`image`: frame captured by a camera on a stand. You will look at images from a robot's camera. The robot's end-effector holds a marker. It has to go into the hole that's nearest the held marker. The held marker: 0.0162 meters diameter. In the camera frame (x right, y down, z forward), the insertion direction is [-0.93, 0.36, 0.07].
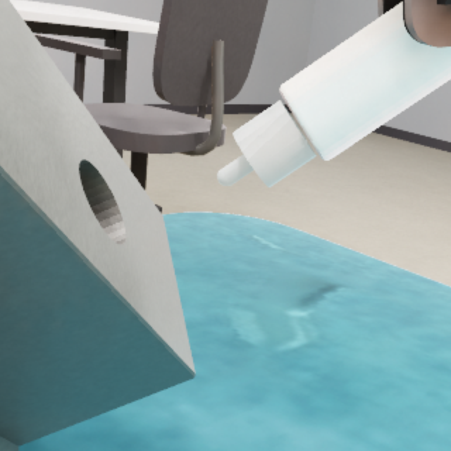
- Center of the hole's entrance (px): (103, 202)
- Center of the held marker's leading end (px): (218, 182)
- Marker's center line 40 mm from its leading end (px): (398, 60)
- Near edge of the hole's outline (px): (90, 207)
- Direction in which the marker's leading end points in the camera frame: [-0.84, 0.53, 0.15]
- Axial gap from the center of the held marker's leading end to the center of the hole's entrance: 22 mm
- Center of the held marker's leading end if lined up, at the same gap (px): (208, 159)
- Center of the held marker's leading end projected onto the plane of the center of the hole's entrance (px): (114, 224)
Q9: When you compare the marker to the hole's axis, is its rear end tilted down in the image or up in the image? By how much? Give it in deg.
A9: Up, 11°
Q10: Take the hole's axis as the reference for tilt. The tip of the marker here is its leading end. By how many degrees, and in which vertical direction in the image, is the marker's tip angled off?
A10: 11° down
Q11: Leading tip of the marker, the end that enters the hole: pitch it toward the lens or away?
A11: Toward the lens
